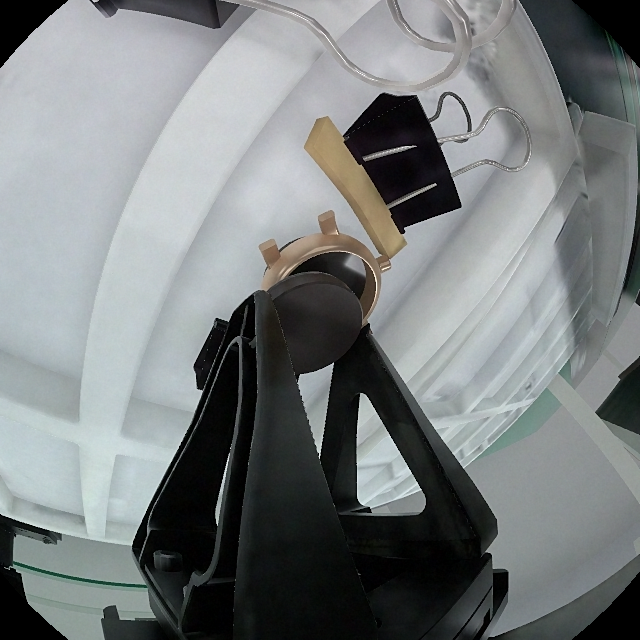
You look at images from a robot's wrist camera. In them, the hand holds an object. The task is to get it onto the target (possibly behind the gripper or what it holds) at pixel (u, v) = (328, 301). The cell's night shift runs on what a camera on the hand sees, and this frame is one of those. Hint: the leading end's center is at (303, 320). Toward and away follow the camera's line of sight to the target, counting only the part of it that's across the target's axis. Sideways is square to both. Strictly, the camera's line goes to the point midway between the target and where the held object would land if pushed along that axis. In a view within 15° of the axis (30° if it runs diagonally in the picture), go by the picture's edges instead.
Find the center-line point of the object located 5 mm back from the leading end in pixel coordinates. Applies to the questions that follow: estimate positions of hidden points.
(308, 330)
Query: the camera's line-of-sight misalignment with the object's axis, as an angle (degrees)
41 degrees
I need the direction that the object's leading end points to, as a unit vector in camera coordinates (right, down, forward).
[-0.35, -0.58, 0.74]
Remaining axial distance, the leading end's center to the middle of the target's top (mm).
2.0 mm
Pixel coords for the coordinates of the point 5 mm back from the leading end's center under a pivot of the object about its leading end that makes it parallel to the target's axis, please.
(308, 330)
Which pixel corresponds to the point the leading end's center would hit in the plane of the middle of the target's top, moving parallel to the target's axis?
(301, 316)
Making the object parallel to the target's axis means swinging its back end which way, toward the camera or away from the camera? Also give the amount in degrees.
0 degrees
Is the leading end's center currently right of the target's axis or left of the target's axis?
Left
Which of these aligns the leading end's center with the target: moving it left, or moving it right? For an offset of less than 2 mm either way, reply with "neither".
Right
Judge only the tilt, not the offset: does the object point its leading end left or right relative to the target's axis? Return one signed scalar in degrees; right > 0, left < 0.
0
